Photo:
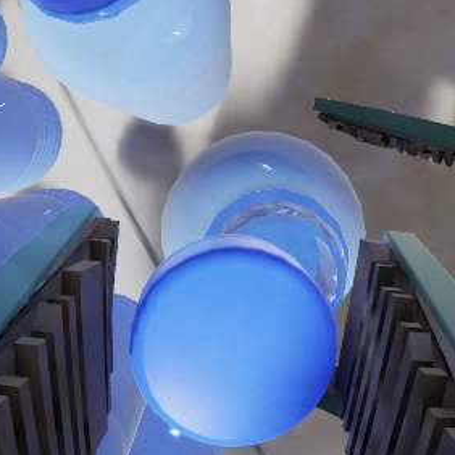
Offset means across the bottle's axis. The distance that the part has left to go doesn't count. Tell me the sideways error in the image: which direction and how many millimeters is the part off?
Left, 9 mm
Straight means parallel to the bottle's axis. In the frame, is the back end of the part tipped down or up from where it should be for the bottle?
up
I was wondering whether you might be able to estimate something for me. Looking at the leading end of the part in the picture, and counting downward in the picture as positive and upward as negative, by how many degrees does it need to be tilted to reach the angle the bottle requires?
-3°
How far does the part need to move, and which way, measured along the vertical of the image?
4 mm toward the top
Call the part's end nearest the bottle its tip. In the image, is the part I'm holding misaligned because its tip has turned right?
No
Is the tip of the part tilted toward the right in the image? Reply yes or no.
no
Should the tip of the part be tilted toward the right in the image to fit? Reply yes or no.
yes
